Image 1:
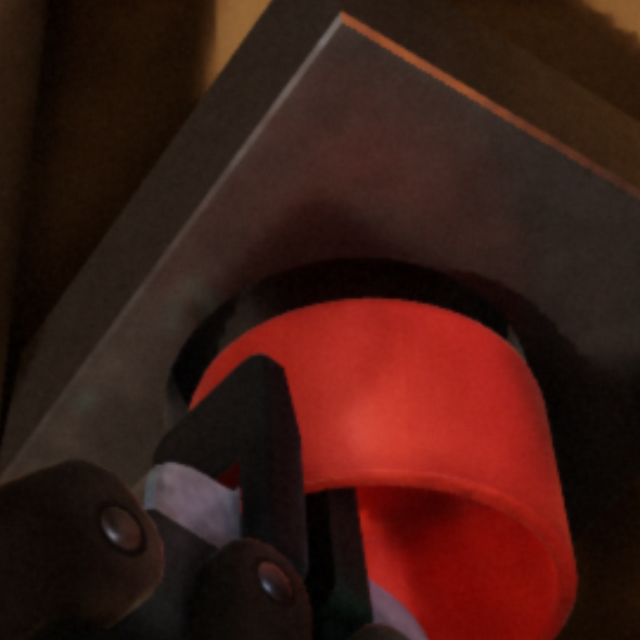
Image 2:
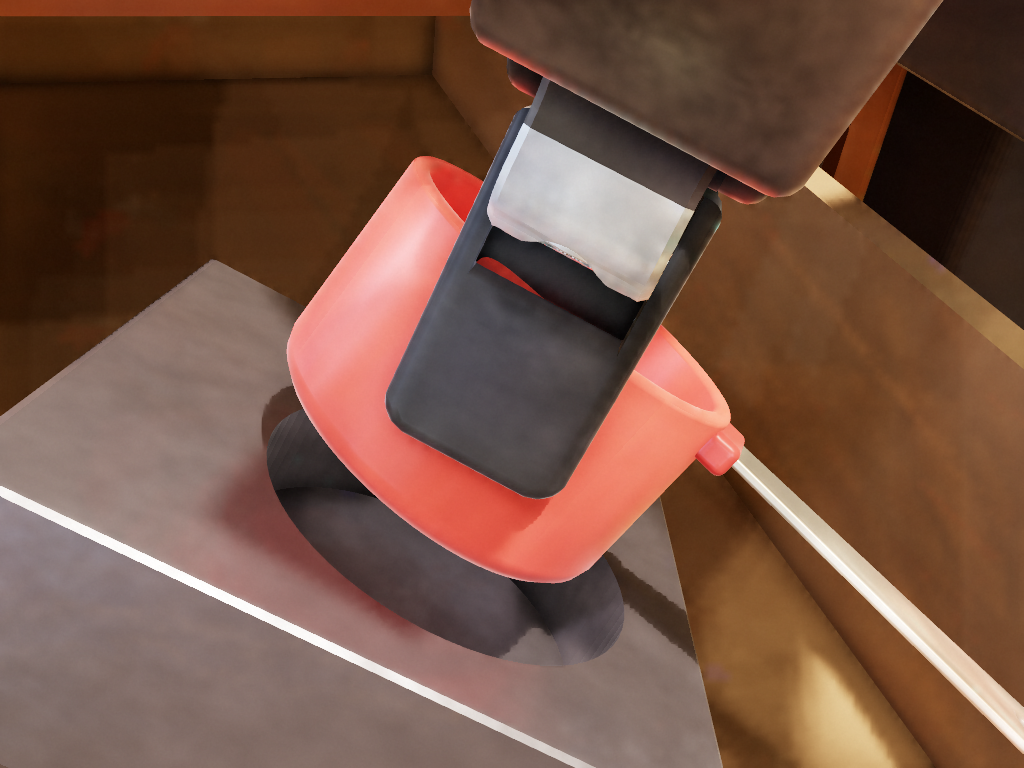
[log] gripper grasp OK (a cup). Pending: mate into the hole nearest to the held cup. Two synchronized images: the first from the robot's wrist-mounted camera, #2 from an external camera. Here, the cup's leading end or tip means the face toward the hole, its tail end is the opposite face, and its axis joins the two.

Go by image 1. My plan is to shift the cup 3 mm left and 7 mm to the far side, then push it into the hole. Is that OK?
No. Tilt the cup's tail end 5° right and 8° to the near side, pivoting on its leading end. Then make that move, and slide it straight in.
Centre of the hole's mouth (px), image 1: (348, 409)
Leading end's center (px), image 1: (366, 410)
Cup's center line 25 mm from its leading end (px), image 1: (371, 562)
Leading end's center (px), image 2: (435, 454)
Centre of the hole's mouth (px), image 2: (453, 519)
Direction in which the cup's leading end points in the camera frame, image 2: [-0.62, 0.74, 0.26]
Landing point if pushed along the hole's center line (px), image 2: (405, 506)
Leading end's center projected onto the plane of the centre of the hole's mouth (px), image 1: (360, 369)

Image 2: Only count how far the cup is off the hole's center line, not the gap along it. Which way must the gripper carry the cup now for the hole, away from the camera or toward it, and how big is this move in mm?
Away from the camera, 4 mm.
